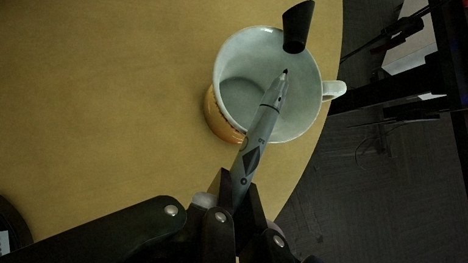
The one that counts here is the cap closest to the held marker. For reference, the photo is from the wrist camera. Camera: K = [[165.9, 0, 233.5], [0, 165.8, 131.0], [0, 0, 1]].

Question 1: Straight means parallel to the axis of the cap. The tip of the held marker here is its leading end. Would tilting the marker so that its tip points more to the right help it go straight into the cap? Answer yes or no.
no
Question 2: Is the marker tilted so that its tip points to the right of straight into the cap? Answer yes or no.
yes
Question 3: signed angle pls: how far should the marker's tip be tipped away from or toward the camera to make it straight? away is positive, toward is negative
-7°
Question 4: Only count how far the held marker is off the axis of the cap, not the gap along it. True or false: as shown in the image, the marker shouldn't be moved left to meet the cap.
True
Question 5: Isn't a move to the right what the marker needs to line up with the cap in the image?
Yes
